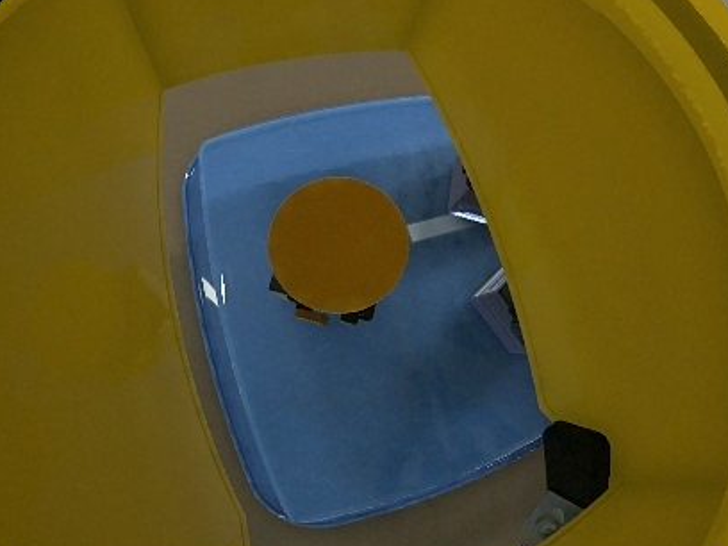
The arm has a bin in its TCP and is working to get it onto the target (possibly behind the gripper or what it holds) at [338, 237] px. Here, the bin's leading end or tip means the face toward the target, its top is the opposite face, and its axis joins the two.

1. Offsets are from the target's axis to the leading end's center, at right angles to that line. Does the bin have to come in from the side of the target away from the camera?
Yes

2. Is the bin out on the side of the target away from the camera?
Yes

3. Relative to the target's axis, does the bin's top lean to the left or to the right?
right

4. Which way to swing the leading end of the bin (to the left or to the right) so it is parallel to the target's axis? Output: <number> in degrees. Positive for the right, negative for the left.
4.1

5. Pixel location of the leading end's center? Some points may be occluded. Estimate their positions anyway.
x=328, y=210

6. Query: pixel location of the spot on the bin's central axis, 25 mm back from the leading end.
x=337, y=157

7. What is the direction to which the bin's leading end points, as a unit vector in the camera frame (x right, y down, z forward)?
[-0.17, 0.18, 0.97]

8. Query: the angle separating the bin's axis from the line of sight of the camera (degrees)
23.4

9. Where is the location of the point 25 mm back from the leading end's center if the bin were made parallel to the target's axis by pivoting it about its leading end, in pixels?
x=327, y=159

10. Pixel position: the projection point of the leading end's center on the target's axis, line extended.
x=339, y=231

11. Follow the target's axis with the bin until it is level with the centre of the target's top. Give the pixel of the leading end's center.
x=329, y=218
